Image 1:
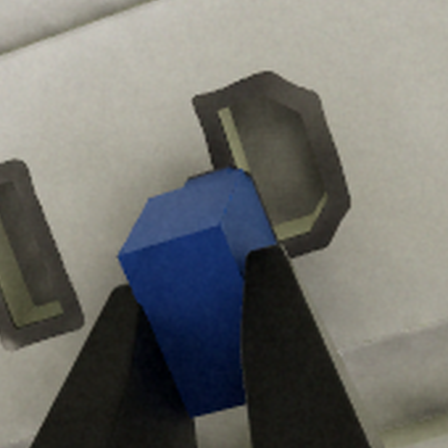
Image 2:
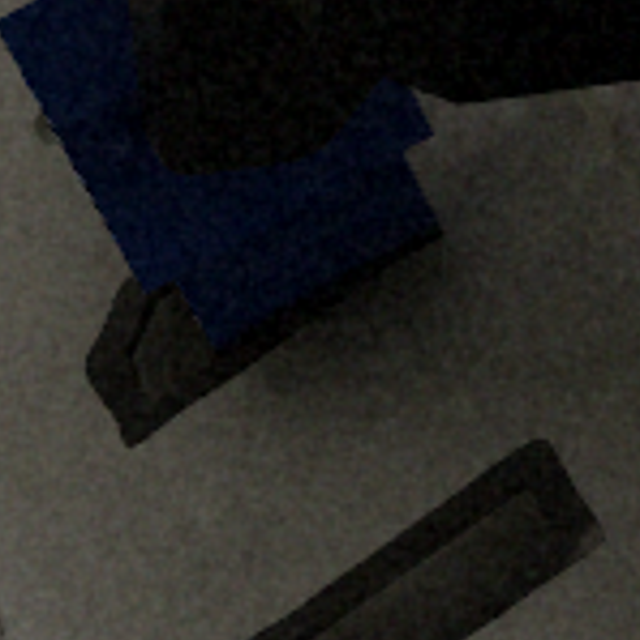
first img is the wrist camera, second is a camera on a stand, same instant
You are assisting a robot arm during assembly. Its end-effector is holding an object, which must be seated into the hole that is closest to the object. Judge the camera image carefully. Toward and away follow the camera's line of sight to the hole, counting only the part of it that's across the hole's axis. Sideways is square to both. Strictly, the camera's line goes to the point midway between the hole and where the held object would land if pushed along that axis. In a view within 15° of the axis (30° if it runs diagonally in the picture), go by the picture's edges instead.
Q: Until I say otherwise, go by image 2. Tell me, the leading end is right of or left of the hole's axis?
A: right
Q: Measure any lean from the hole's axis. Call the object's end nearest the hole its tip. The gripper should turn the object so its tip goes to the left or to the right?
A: So the tip goes to the right.
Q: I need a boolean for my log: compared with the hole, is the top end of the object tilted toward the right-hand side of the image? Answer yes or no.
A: yes
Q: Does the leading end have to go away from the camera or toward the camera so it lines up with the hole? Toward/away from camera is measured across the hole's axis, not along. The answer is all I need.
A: away
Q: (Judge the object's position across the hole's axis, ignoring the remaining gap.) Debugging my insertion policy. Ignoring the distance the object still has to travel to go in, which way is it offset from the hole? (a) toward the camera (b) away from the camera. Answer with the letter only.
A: a
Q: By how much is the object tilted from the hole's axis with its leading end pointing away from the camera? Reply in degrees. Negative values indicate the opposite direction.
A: 8
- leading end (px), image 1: (240, 227)
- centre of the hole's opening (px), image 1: (277, 168)
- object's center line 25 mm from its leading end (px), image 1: (206, 319)
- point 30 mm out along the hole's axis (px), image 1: (258, 218)
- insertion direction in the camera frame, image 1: [0.14, -0.27, 0.95]
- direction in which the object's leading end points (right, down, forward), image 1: [0.19, -0.45, 0.87]
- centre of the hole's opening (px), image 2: (242, 283)
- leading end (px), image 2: (310, 261)
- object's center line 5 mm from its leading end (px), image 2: (284, 212)
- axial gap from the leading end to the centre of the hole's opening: 3.1 mm
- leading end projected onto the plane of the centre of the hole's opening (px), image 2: (335, 290)
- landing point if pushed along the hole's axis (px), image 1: (242, 221)
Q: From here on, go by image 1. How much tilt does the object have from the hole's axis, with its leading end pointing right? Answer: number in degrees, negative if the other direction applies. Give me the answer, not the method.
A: 3
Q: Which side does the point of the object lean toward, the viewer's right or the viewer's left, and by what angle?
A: The viewer's right, 3°
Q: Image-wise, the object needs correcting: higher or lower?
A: Higher
